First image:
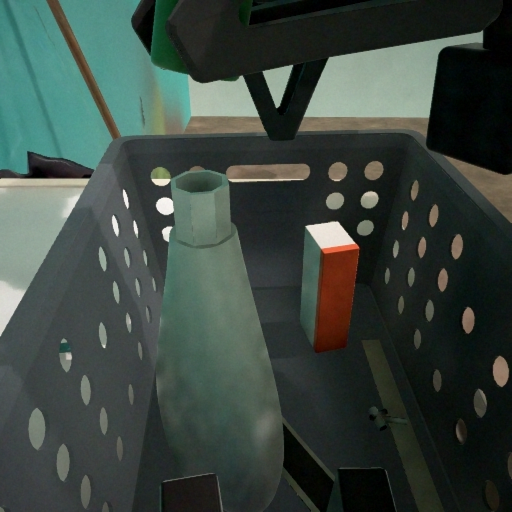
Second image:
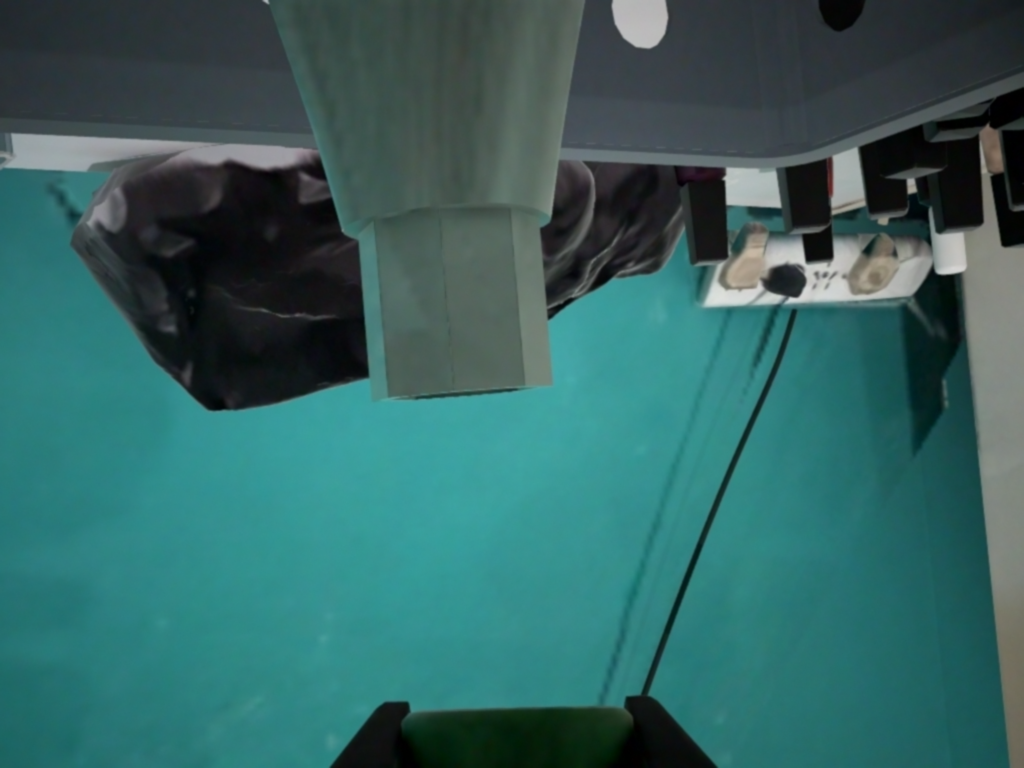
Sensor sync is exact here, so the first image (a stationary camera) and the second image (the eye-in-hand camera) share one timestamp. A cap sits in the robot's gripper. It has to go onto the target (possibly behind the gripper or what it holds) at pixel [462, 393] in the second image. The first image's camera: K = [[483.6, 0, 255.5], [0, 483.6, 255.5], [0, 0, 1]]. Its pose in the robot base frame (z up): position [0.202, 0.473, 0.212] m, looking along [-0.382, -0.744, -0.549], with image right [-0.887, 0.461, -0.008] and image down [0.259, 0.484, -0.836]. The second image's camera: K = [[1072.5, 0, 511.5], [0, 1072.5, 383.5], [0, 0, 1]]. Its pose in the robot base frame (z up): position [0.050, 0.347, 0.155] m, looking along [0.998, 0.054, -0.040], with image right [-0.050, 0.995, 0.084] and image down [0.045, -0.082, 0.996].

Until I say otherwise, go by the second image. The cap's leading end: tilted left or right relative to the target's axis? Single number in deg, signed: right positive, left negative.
4
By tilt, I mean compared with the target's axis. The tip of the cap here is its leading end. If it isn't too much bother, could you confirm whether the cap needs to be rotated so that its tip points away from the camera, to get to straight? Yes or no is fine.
No
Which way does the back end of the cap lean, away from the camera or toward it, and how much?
Toward the camera, 15 degrees.
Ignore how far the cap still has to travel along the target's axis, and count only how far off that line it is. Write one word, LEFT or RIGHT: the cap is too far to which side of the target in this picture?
RIGHT
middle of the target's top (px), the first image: [199, 181]
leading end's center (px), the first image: [195, 73]
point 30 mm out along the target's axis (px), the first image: [191, 76]
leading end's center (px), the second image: [516, 708]
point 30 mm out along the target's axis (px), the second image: [487, 698]
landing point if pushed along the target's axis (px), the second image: [490, 391]
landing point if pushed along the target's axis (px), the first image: [203, 185]
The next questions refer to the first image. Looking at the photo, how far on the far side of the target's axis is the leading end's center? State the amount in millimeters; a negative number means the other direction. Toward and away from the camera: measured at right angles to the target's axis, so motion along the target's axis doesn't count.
-2.6
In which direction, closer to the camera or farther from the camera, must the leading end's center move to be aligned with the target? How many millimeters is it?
farther, 2.6 mm
